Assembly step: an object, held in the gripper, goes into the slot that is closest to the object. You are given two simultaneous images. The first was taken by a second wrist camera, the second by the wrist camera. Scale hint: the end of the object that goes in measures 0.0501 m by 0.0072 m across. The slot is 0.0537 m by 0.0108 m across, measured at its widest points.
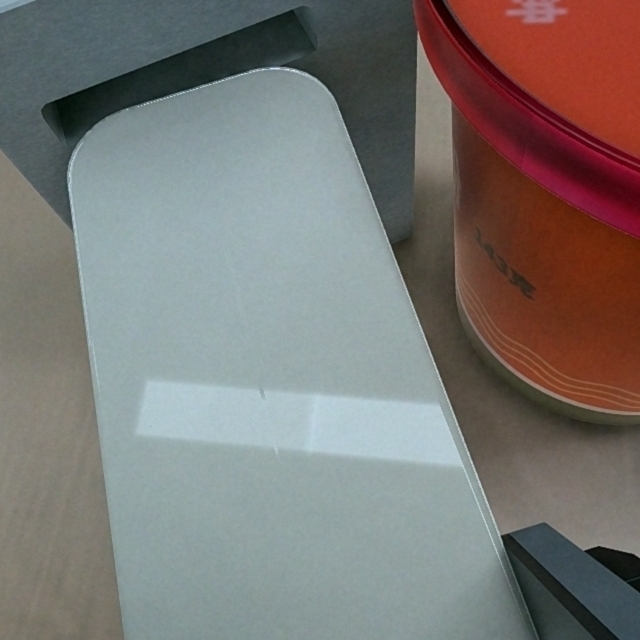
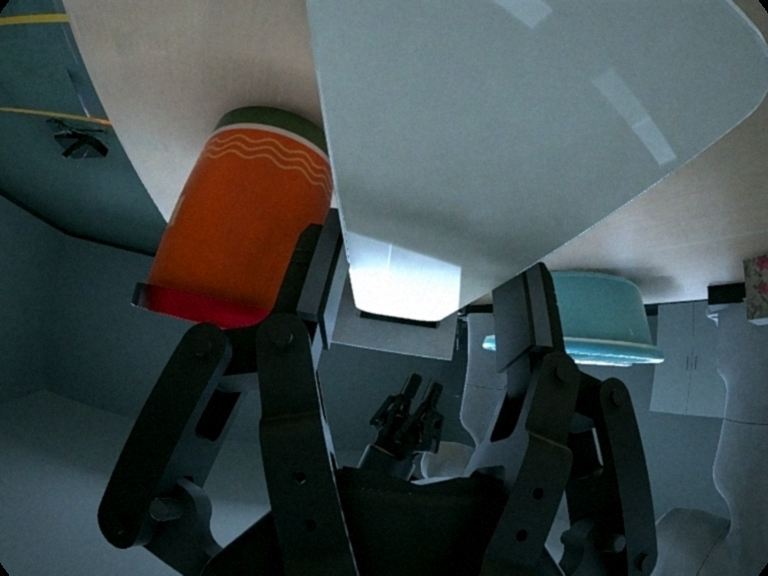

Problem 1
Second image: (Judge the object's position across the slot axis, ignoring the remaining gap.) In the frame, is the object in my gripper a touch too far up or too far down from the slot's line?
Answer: up

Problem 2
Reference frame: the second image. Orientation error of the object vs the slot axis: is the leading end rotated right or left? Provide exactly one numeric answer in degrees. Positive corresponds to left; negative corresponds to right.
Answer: 7

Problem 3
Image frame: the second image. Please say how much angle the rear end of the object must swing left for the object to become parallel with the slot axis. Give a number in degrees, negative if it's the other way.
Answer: 7

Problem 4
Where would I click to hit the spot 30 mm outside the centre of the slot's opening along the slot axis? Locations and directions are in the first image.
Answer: [232, 191]

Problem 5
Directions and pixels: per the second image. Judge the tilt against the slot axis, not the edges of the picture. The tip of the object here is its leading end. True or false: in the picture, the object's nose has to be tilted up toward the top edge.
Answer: True

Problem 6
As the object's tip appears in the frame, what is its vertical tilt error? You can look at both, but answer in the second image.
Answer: Tip tilted down

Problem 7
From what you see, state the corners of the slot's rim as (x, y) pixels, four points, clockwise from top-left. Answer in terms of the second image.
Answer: [356, 299], [441, 311], [439, 329], [353, 316]

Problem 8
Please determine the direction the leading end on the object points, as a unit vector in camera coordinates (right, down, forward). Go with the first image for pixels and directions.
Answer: [-0.27, -0.88, 0.40]

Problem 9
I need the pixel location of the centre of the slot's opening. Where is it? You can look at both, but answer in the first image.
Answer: [185, 77]

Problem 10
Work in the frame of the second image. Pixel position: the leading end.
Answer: [398, 310]

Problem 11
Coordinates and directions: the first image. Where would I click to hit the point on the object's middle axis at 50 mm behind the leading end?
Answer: [250, 332]

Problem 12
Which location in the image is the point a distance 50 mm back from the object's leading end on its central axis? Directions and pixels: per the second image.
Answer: [408, 294]

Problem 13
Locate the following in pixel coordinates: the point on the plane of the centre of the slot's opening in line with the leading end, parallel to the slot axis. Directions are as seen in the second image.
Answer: [398, 311]

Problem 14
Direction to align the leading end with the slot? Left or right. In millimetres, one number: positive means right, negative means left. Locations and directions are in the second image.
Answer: -0.5

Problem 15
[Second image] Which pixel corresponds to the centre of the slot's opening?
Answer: [397, 314]

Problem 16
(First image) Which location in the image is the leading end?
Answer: [192, 99]

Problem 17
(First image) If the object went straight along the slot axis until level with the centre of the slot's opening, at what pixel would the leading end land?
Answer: [186, 85]
